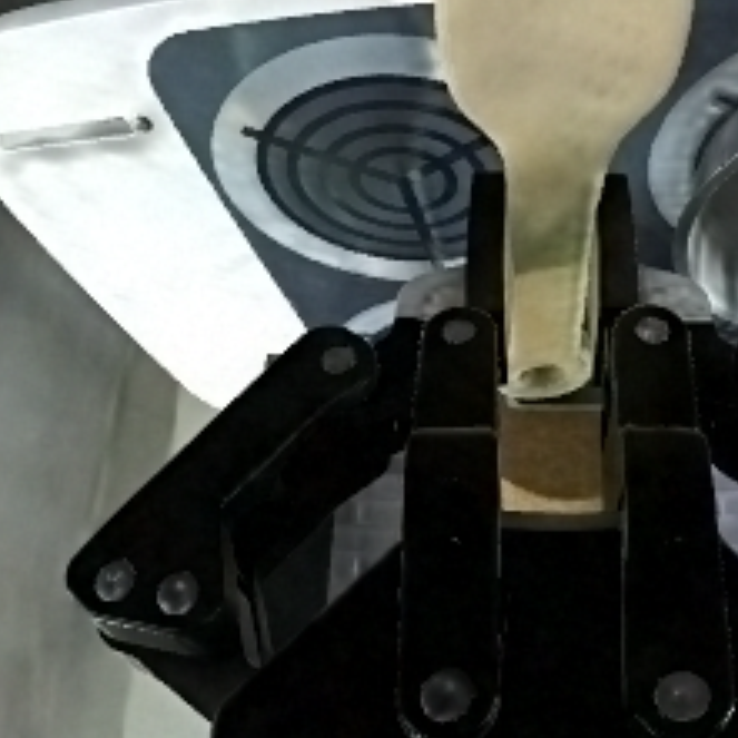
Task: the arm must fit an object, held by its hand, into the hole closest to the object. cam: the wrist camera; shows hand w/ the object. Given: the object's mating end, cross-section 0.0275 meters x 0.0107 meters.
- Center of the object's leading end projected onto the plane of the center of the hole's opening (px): (539, 385)
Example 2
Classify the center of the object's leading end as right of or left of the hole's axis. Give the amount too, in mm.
Left, 8.6 mm
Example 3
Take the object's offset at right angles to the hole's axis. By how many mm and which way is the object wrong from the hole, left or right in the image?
8.6 mm left
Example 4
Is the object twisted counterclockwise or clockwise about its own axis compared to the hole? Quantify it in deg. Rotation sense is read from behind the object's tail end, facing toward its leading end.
Counterclockwise, 7°
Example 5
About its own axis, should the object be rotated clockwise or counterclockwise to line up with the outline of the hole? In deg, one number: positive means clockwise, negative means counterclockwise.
+7
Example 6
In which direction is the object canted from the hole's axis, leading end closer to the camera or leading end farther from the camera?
Closer
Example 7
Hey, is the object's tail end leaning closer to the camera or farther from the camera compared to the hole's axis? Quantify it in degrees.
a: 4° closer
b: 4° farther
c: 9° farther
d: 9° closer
b
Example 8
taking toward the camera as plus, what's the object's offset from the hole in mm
+1.9 mm
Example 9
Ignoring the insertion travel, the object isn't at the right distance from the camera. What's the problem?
It's too close to the camera.
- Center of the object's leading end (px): (539, 384)
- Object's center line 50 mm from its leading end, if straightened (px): (545, 296)
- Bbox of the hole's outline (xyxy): [515, 359, 625, 405]
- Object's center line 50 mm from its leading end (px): (546, 284)
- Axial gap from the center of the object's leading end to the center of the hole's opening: 0.8 mm
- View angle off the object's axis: 27°
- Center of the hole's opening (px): (570, 382)
